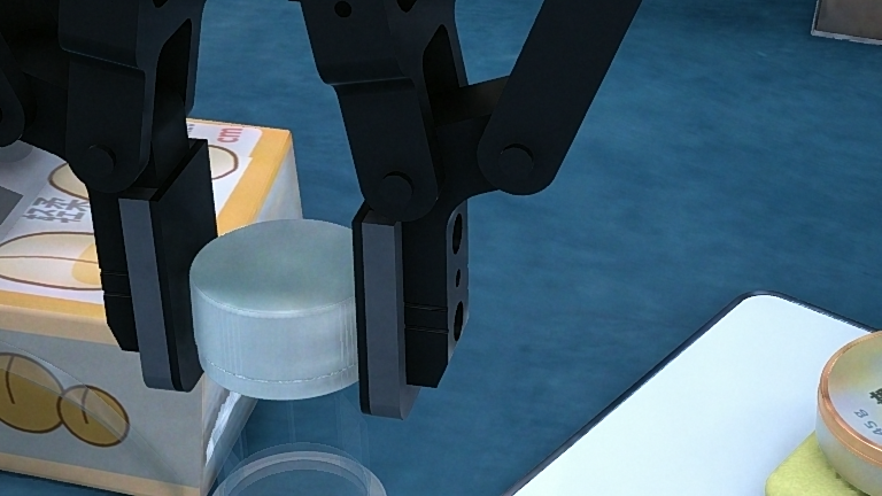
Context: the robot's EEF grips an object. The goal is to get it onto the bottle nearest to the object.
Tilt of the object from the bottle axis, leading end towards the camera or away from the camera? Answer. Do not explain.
towards
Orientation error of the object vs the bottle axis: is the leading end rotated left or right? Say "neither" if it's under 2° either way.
neither
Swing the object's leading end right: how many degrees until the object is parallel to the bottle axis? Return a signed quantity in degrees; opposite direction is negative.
1
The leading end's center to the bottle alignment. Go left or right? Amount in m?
left, 0.001 m
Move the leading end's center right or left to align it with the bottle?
left
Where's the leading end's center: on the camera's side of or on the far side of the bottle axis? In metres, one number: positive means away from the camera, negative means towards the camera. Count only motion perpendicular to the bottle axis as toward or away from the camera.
0.003
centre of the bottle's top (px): x=290, y=429
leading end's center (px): x=291, y=349
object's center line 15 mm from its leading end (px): x=286, y=270
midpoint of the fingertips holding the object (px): x=289, y=343
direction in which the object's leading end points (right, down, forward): [0.02, 0.87, 0.50]
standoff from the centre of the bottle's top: 0.014 m
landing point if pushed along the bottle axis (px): x=297, y=416
